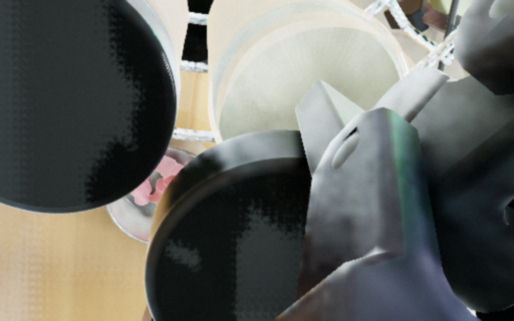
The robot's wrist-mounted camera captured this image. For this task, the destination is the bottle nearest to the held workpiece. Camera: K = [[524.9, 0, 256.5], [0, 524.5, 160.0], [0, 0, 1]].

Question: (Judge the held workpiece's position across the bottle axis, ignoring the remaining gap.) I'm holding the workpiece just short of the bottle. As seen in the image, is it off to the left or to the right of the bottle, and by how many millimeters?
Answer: To the left, 15.6 mm
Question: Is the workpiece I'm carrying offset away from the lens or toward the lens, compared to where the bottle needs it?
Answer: It's offset away from the lens.
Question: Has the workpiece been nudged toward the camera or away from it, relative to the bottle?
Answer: Away from it
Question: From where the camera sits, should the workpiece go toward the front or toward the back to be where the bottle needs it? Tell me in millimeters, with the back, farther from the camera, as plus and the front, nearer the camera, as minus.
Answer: -13.5 mm
